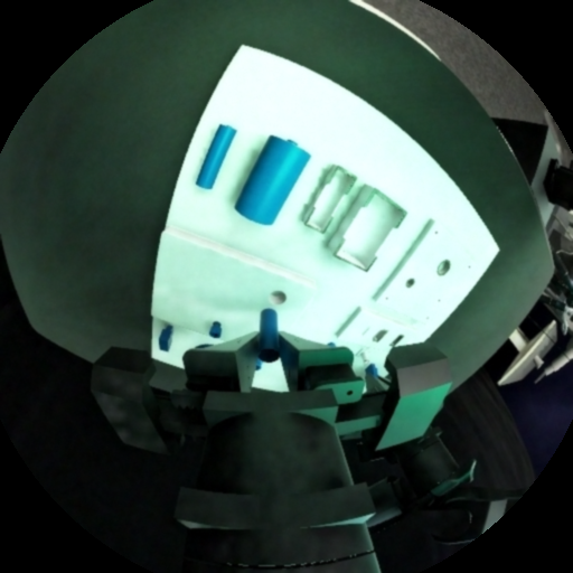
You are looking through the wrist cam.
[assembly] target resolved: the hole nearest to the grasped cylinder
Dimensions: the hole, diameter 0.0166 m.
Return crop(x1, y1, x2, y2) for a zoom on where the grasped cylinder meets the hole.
crop(200, 260, 320, 380)
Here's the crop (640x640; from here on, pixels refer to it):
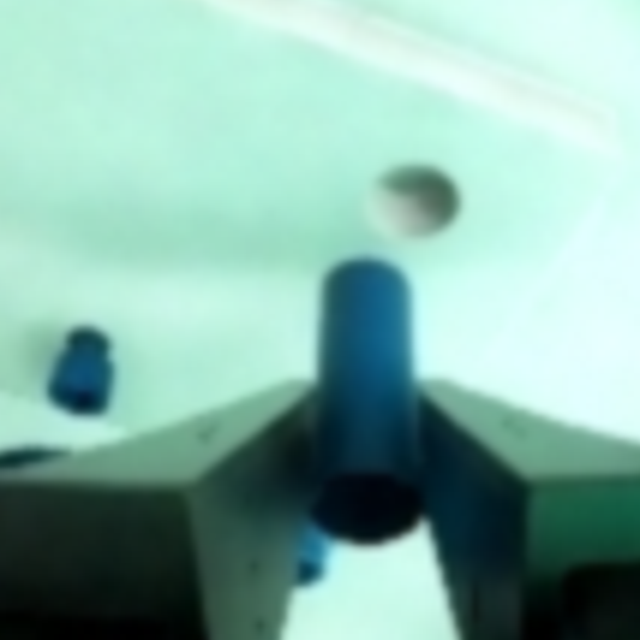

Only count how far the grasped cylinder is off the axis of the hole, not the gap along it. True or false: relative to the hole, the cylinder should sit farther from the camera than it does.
False

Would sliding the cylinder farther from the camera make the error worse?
Yes
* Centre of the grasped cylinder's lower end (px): (365, 292)
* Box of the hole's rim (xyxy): [364, 165, 459, 239]
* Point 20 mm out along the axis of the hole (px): (416, 278)
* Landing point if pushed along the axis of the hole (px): (365, 229)
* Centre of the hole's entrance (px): (411, 203)
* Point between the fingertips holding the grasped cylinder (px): (371, 400)
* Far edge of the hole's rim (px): (412, 239)
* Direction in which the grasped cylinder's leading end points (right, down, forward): [-0.06, -0.51, 0.85]

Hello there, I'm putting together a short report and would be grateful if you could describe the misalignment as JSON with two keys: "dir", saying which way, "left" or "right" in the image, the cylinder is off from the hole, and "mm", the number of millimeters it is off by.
{"dir": "left", "mm": 8.4}

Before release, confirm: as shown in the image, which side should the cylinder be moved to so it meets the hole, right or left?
Right

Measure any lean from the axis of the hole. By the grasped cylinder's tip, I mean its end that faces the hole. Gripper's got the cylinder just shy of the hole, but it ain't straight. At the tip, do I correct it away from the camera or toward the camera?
Toward

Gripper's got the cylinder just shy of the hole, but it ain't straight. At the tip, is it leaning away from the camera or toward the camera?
Away
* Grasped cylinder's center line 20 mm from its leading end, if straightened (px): (366, 378)
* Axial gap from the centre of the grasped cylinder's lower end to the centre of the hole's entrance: 0.0171 m
